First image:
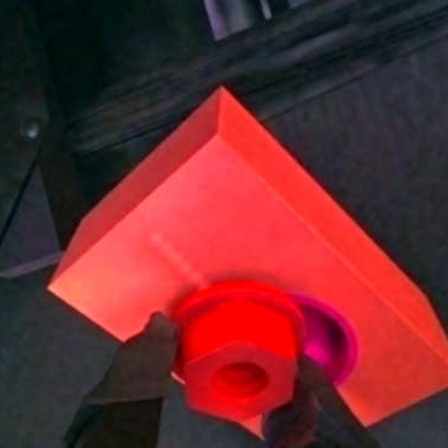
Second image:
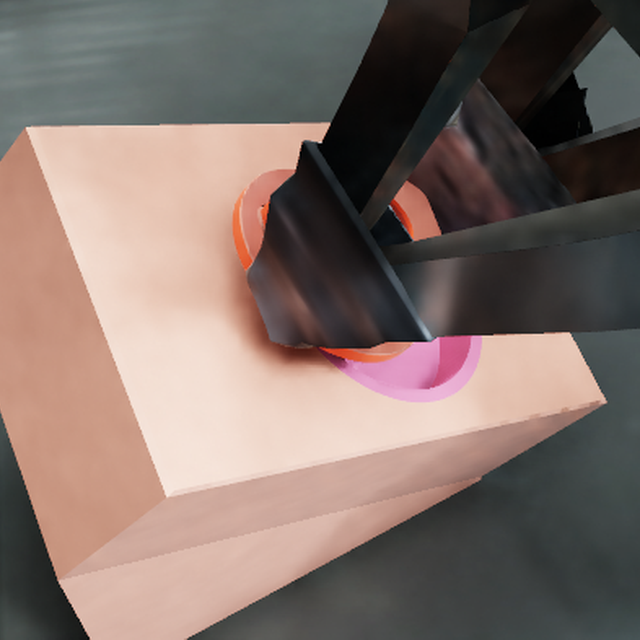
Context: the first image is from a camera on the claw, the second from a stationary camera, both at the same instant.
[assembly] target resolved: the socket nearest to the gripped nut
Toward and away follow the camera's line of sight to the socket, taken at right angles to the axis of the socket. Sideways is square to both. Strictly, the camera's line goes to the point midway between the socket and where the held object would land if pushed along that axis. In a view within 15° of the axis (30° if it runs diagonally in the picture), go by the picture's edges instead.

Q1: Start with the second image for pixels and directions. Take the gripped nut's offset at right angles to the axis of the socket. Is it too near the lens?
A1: Yes
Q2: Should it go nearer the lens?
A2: No
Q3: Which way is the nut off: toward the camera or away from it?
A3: Toward the camera, 14.9 mm.
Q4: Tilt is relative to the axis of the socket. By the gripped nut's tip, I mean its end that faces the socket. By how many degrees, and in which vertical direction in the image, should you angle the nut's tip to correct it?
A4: 3° up
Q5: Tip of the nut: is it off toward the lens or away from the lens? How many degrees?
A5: Toward the lens, 5°
